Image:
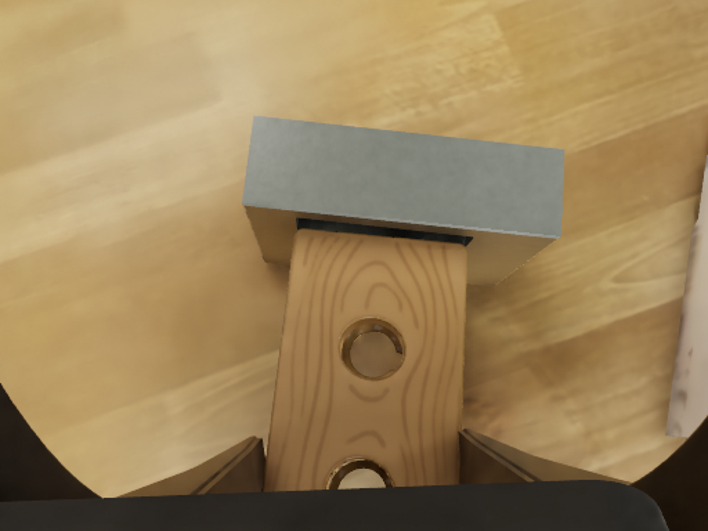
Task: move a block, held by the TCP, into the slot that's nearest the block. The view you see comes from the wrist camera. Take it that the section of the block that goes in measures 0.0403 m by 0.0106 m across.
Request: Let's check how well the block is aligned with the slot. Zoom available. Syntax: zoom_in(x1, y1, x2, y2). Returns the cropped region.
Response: zoom_in(130, 101, 560, 531)
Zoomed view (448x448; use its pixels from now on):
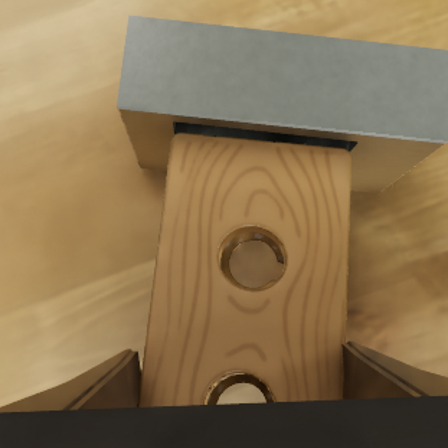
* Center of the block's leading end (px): (260, 143)
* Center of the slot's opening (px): (264, 137)
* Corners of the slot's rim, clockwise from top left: (172, 121), (359, 141), (349, 152), (174, 134)
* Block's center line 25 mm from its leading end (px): (251, 250)
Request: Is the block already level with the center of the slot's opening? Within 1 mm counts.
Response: Yes
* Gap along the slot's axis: 1 mm
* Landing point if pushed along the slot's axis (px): (261, 139)
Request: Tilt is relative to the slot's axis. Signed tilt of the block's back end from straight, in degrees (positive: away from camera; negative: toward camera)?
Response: -7.2°
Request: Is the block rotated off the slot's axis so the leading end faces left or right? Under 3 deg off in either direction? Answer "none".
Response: none
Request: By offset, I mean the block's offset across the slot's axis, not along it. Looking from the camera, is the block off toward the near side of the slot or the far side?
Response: Far side
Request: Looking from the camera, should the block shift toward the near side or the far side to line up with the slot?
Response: Near side
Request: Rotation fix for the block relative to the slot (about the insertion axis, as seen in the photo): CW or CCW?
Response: CW
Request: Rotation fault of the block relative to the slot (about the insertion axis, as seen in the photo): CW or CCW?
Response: CCW
